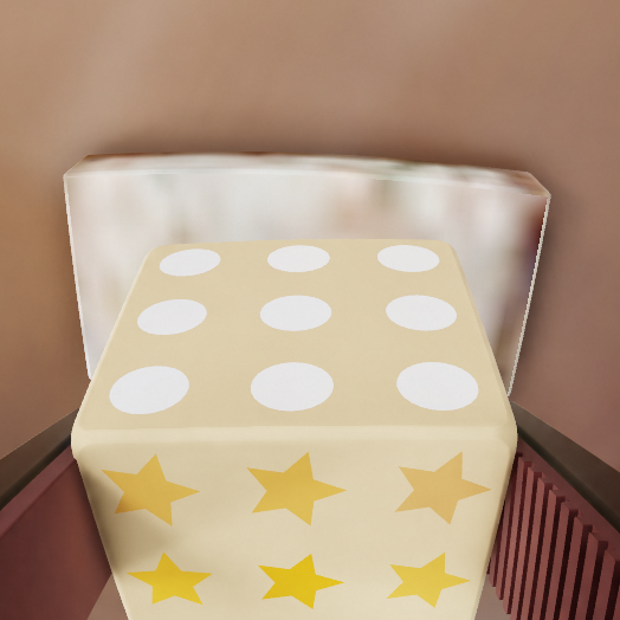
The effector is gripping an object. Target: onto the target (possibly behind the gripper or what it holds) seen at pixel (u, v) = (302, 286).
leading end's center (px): (303, 362)
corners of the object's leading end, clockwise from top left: (147, 243), (453, 237), (429, 464), (185, 466)
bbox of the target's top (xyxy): [60, 173, 553, 399]
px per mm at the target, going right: 4.0
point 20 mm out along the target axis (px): (300, 321)
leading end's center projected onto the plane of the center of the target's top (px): (307, 287)
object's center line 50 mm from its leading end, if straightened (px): (296, 532)
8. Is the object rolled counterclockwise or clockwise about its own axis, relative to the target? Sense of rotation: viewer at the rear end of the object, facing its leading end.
counterclockwise
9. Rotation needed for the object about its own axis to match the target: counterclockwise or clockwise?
clockwise
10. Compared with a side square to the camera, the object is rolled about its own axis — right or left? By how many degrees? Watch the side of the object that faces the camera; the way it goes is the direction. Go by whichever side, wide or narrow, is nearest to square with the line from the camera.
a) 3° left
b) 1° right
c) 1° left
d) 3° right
a
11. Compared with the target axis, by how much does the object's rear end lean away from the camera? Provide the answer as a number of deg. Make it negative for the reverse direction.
4
